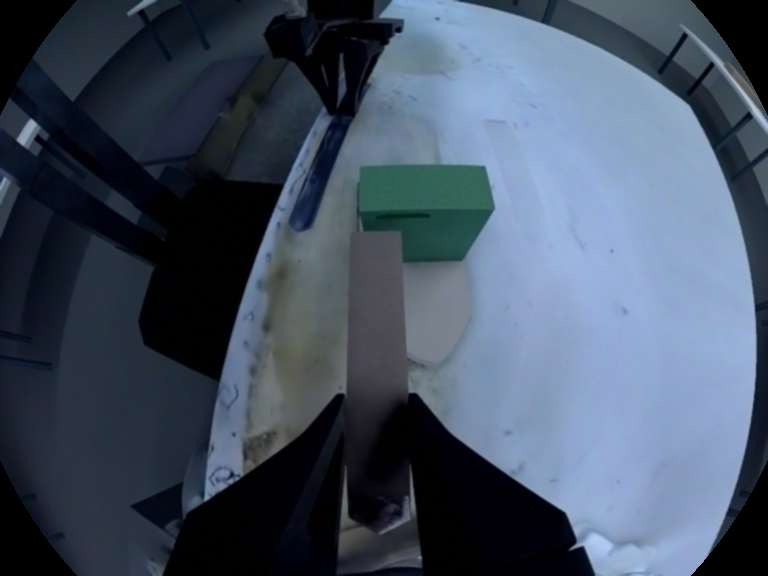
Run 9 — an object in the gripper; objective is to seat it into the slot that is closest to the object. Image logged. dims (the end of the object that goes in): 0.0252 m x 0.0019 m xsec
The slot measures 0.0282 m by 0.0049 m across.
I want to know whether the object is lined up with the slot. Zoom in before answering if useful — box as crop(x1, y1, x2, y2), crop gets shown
crop(250, 160, 490, 400)
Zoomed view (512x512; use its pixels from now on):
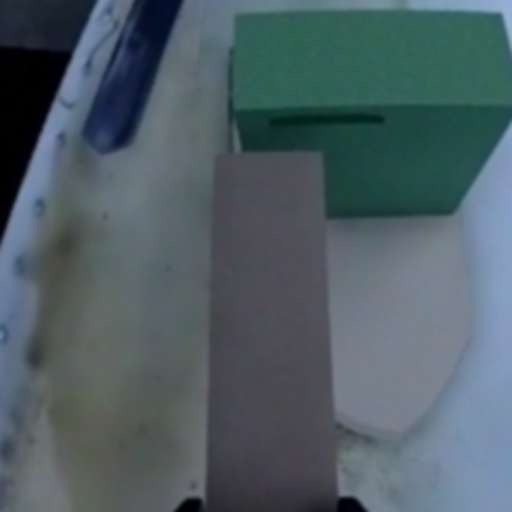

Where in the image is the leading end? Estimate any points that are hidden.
(268, 154)

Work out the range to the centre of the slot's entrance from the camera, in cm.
15.0 cm

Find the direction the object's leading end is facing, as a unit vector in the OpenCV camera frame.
[-0.02, -0.91, 0.42]

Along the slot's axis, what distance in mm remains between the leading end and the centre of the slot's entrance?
9.1 mm

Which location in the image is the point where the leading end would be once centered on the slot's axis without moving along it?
(328, 153)

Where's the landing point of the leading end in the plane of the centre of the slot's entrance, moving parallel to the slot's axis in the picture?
(267, 119)

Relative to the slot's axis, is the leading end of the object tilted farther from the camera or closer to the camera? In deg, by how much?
farther, 10.1°

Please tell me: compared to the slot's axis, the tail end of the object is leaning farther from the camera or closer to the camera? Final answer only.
closer

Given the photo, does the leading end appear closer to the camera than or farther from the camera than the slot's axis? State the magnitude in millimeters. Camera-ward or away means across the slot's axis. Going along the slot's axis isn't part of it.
closer, 0.9 mm
